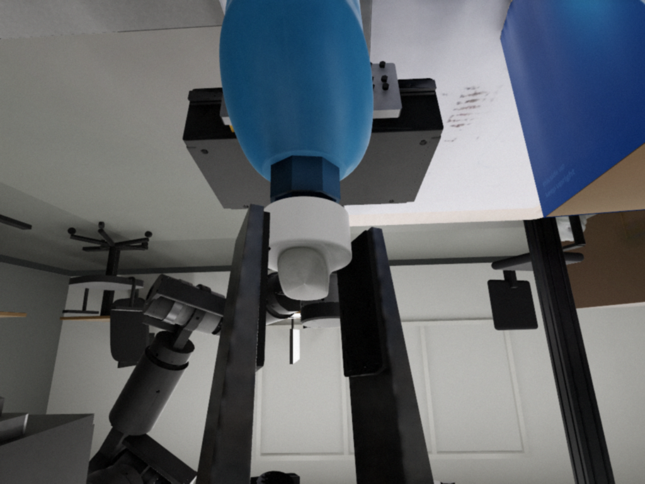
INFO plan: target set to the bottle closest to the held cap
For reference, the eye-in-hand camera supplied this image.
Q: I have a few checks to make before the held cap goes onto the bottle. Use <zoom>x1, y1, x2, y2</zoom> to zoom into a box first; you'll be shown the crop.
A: <zoom>200, 180, 360, 340</zoom>
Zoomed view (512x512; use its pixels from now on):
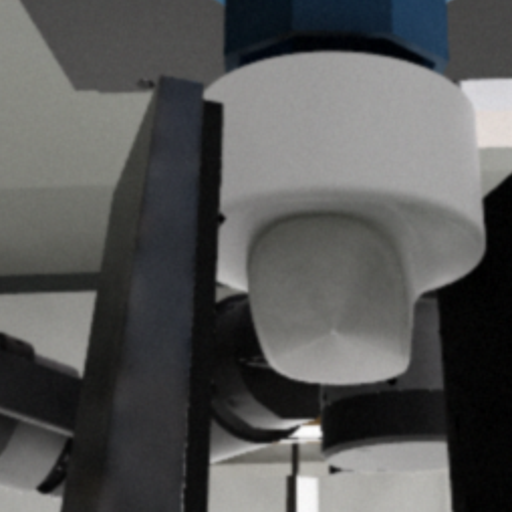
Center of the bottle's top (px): [334, 75]
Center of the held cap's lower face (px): [336, 124]
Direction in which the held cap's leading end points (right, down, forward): [-0.01, -0.92, 0.40]
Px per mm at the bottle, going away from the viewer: 3.3
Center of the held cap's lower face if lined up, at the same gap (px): [335, 124]
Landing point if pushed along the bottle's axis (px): [335, 76]
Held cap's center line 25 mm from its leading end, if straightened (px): [338, 345]
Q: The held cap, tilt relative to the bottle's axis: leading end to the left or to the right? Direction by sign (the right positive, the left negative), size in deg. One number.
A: +1
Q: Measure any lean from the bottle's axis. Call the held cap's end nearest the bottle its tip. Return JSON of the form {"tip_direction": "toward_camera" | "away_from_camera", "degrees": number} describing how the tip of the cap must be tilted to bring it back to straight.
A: {"tip_direction": "toward_camera", "degrees": 8}
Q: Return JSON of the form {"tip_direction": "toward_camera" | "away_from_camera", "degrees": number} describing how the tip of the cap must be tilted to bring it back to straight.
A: {"tip_direction": "toward_camera", "degrees": 8}
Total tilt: 8 deg
